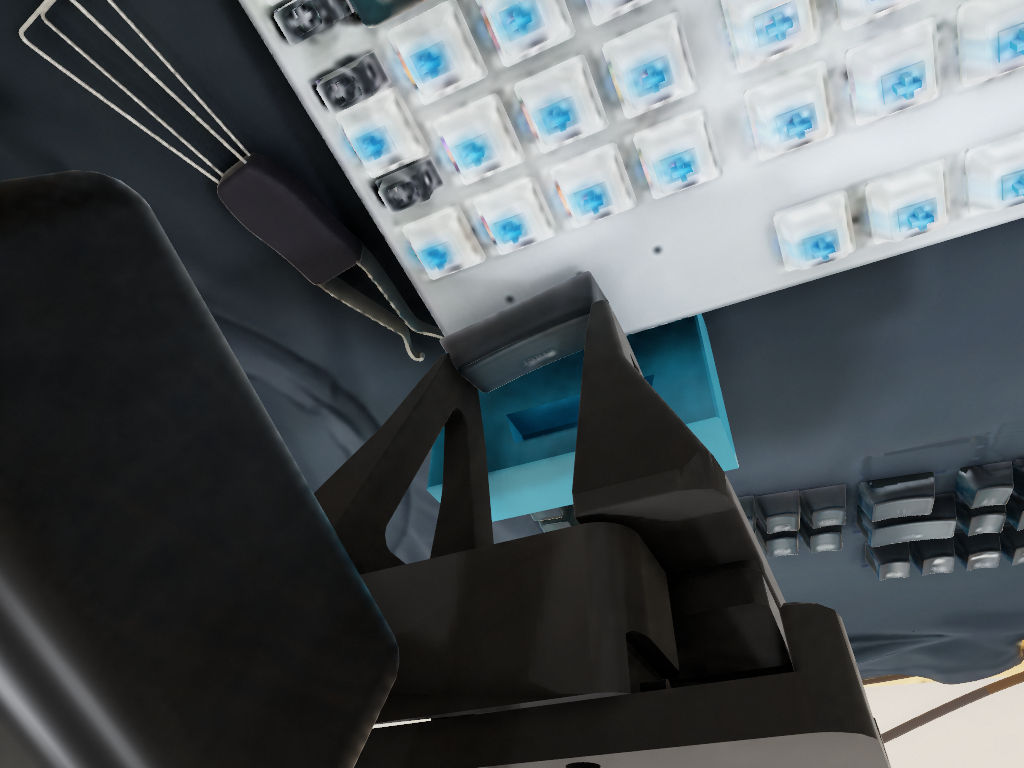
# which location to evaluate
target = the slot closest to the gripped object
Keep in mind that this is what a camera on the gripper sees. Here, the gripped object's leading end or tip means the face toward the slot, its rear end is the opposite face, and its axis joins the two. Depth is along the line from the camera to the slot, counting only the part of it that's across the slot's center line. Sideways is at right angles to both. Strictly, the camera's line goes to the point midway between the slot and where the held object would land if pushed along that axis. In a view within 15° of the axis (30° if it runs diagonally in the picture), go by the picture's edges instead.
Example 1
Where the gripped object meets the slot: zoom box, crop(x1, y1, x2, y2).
crop(430, 240, 750, 560)
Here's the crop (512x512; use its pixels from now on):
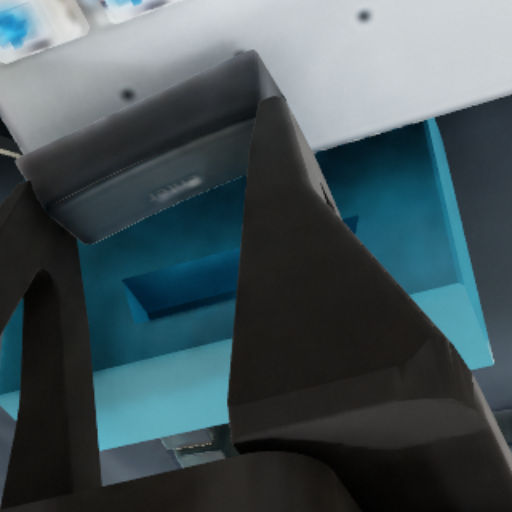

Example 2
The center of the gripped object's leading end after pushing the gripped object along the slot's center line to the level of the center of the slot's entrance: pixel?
(223, 251)

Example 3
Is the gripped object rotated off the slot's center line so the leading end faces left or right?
Right

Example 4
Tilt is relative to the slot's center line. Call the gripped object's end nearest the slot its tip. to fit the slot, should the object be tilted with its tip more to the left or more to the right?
left

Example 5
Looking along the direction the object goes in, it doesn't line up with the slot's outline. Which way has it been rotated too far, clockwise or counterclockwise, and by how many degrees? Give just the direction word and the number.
counterclockwise 7.4

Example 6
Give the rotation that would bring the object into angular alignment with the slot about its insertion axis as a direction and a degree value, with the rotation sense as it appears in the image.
clockwise 7.4 deg

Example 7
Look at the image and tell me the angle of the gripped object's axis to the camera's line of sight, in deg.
38.5 degrees

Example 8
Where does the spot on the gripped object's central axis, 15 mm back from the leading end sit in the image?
(143, 139)

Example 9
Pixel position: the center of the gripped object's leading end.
(183, 186)

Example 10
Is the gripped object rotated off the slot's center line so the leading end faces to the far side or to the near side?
Far side

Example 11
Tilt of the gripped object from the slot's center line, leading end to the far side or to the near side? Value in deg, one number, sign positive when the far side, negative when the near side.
9.7

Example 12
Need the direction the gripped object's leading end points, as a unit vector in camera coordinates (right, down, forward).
[0.44, 0.45, 0.78]

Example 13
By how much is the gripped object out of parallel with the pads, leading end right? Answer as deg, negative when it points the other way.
-0.2

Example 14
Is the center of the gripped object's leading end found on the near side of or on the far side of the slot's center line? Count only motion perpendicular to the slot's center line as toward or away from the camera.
Far side

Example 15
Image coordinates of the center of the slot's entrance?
(237, 272)

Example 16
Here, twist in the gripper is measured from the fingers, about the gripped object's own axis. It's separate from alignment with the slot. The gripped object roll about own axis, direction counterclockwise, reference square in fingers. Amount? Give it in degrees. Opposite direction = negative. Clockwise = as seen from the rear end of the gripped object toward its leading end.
6.8

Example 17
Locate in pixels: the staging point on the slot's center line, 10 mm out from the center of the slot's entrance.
(215, 237)
